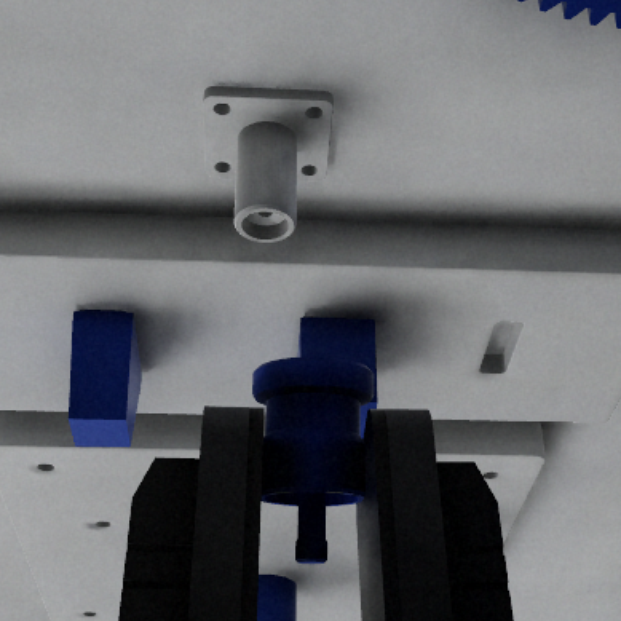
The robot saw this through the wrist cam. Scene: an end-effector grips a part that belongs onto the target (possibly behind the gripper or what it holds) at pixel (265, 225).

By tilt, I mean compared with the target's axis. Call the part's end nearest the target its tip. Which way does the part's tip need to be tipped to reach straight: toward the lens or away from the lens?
Away from the lens, by 15°.

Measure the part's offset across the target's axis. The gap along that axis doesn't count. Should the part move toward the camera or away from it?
away

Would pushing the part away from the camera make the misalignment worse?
No

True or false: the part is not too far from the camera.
True

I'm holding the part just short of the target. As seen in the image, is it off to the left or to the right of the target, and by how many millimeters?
To the right, 6 mm
